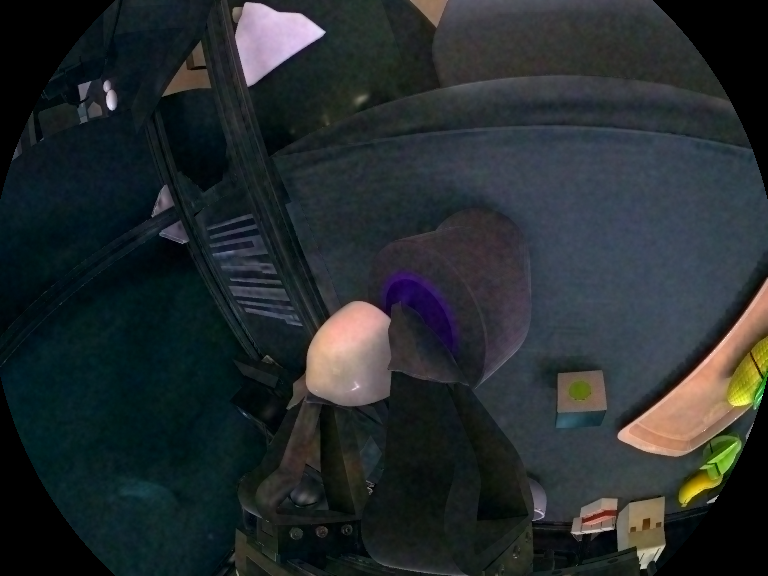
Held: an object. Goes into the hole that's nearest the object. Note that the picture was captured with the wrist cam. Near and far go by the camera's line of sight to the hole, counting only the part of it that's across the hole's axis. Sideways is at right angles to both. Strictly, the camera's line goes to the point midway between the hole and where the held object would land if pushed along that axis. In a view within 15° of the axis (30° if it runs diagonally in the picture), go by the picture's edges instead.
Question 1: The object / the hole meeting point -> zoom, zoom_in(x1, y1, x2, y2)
zoom_in(240, 230, 490, 480)
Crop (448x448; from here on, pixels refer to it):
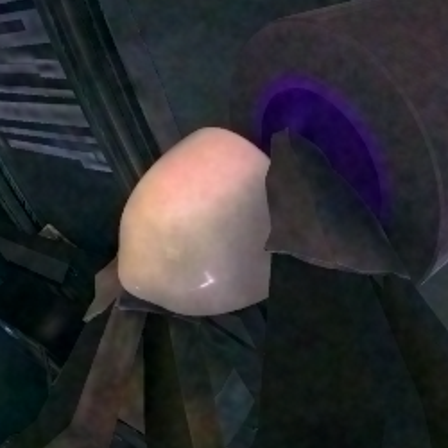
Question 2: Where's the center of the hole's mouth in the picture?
(314, 170)
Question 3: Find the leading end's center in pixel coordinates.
(242, 207)
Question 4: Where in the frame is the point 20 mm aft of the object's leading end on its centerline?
(171, 252)
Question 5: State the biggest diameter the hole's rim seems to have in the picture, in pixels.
173
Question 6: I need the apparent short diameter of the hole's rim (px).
100
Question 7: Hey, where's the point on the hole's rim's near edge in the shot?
(366, 144)
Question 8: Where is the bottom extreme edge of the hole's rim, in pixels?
(353, 247)
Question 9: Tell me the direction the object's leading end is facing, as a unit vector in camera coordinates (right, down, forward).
[0.69, -0.34, 0.64]
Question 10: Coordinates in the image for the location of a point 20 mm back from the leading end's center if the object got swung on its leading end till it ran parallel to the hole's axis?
(162, 245)
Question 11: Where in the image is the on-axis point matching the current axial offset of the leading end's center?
(250, 202)
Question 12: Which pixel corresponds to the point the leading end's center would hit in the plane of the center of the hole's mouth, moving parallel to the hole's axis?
(304, 176)
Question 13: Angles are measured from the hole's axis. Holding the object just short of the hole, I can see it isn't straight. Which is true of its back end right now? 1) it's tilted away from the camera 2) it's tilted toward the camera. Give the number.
2
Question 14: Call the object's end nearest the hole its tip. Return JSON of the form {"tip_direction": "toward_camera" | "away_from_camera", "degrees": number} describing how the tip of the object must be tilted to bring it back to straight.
{"tip_direction": "toward_camera", "degrees": 7}
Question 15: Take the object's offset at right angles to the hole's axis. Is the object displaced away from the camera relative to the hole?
Yes
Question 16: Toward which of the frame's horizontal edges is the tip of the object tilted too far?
Toward the top edge
